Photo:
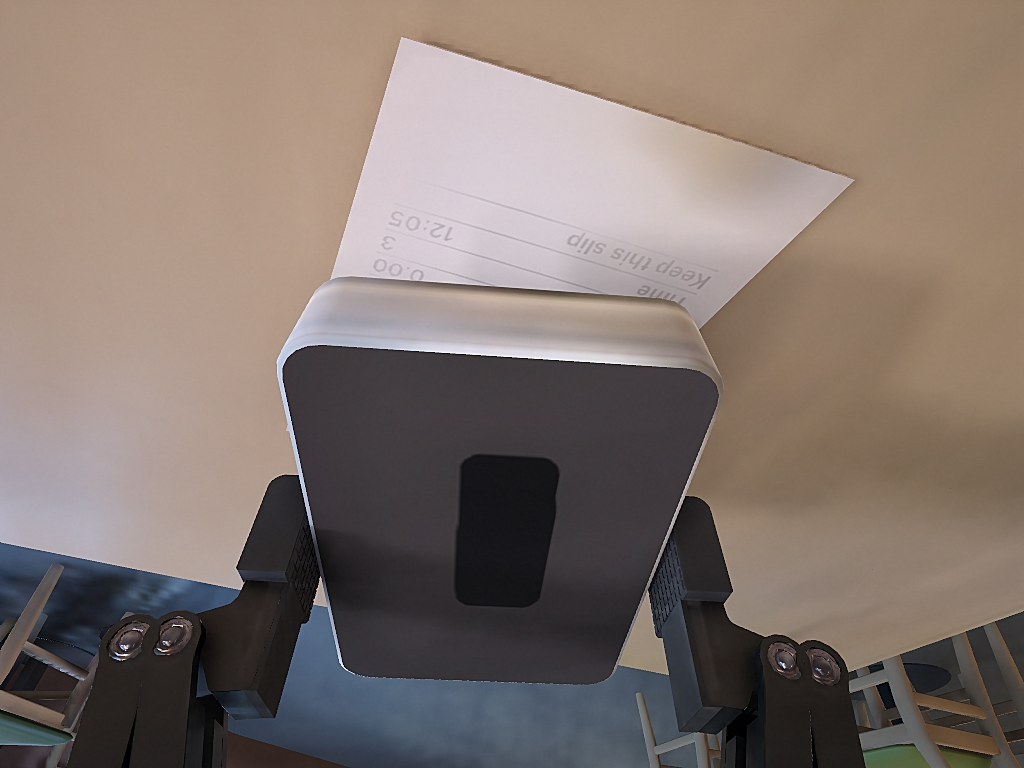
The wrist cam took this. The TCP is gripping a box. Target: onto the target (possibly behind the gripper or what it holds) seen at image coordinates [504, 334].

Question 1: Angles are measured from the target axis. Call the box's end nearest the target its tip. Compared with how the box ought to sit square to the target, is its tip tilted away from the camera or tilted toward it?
Away from the camera

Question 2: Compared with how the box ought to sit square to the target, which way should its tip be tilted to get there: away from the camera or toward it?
Toward it

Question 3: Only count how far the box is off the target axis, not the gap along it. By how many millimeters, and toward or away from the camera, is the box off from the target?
6.0 mm away from the camera.

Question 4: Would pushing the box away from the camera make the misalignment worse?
Yes

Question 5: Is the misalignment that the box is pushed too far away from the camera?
Yes

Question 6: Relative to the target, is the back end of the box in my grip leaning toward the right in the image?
Yes
